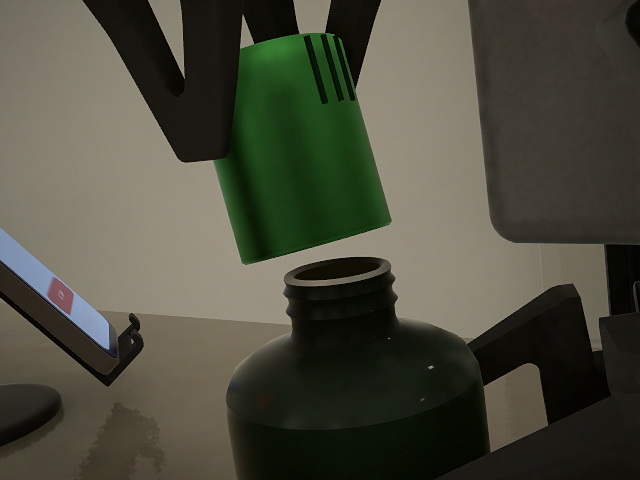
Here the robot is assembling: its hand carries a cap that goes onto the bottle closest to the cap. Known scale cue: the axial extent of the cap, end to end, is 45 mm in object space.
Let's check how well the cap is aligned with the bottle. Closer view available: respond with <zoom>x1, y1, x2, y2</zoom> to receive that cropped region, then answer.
<zoom>180, 30, 530, 380</zoom>
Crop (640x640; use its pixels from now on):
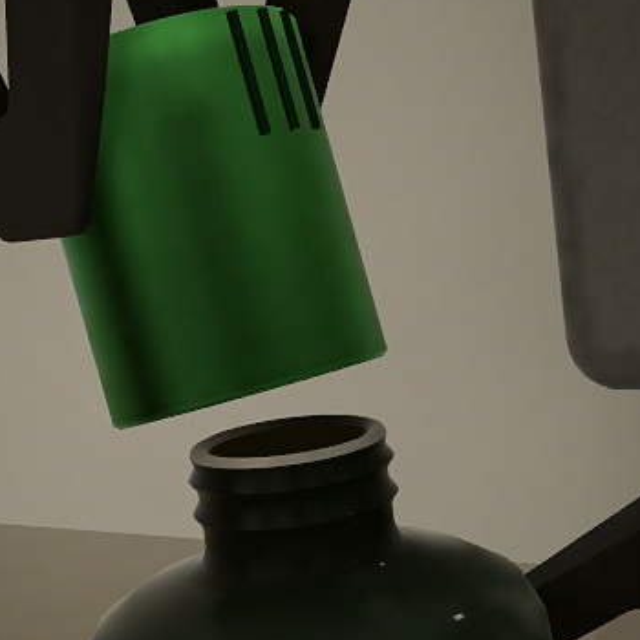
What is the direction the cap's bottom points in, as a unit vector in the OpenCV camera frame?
[0.27, 0.96, 0.02]
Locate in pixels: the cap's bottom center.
[251, 391]
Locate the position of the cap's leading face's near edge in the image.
[247, 396]
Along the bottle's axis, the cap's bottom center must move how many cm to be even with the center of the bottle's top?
0.54 cm
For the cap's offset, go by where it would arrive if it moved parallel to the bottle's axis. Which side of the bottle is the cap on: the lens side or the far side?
the far side
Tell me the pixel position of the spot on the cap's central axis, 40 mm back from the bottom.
[167, 92]
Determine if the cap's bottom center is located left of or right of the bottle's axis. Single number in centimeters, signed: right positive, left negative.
-0.37
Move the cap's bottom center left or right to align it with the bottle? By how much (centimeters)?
right, 0.37 cm
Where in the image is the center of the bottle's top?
[286, 435]
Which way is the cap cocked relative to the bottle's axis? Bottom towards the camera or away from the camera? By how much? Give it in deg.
towards, 8.4°
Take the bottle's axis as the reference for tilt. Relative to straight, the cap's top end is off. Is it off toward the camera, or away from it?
away
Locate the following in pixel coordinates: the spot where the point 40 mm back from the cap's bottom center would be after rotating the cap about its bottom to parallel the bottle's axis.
[208, 78]
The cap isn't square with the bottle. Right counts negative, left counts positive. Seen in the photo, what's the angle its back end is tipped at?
7.9°
